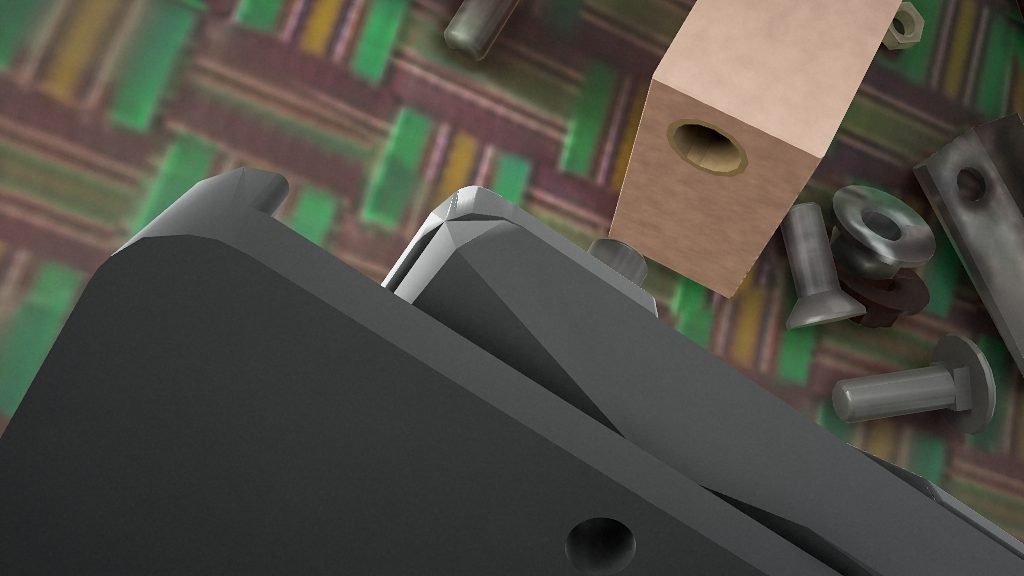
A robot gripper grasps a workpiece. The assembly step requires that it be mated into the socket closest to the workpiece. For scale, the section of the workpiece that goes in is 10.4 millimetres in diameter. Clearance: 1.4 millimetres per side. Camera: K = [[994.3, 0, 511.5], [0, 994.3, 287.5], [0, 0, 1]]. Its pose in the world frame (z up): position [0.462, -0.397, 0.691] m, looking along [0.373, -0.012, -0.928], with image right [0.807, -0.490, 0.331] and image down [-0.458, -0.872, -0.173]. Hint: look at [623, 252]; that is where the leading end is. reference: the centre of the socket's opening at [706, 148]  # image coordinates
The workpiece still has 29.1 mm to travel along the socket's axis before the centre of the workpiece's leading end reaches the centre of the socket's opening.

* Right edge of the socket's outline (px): [739, 165]
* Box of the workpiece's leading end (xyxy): [595, 233, 651, 270]
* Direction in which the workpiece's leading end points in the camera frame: [0.49, -0.81, 0.32]
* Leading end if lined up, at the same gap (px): [634, 278]
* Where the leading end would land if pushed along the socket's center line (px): [698, 118]
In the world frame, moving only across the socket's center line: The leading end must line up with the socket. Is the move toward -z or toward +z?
-z
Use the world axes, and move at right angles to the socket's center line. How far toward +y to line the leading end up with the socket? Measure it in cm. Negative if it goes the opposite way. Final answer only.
-0.51
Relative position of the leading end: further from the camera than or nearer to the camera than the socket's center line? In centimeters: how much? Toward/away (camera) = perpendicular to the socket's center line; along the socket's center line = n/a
Nearer, 0.74 cm
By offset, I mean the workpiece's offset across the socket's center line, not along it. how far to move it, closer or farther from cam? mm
farther, 7.4 mm
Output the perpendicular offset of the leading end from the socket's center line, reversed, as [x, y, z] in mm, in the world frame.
[2.7, -5.1, -6.0]
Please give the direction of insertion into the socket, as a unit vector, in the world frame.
[0.89, 0.47, 0.00]
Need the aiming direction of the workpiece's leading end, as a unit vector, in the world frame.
[0.88, 0.47, 0.01]
